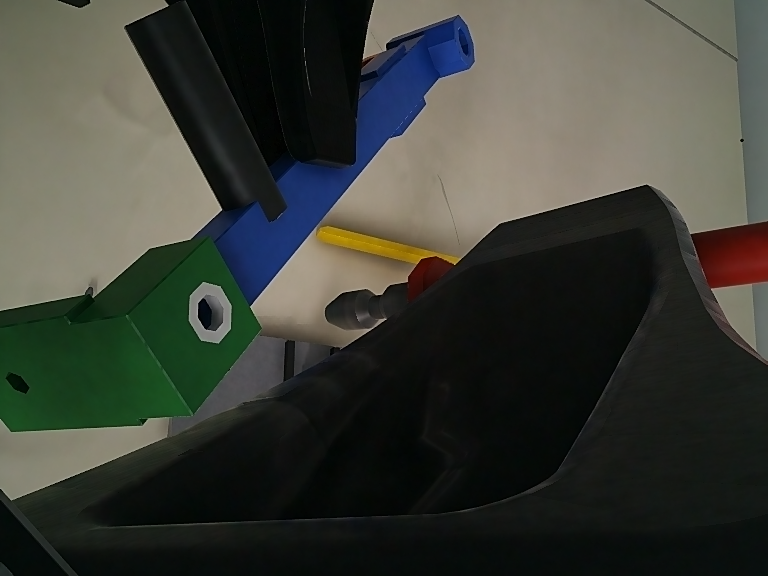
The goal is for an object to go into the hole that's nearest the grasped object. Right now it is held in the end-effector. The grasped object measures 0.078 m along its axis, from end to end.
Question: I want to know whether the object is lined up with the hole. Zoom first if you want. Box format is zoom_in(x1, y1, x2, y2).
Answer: zoom_in(50, 190, 410, 550)
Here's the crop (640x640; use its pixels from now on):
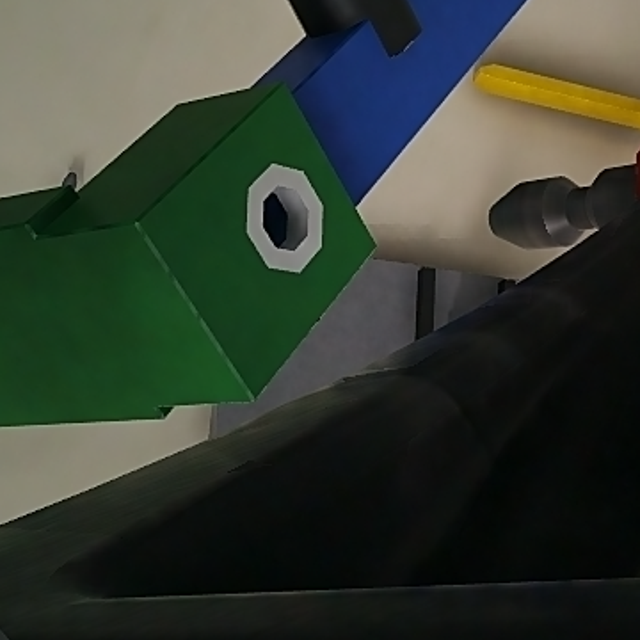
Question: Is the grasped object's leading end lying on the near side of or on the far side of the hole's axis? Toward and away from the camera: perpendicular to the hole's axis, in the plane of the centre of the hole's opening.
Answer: Near side
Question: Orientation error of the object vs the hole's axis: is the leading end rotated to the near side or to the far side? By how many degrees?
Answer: Far side, 6.3 degrees
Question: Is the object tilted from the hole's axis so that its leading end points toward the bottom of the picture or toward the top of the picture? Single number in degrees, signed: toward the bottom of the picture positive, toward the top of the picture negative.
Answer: 0.7
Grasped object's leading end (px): (498,220)
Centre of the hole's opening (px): (285,218)
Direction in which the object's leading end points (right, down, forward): [-0.80, 0.13, 0.59]
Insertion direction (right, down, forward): [-0.86, 0.12, 0.50]
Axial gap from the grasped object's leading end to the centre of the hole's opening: 0.032 m
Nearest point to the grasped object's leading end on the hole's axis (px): (536,182)
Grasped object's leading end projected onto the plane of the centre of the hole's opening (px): (240,253)
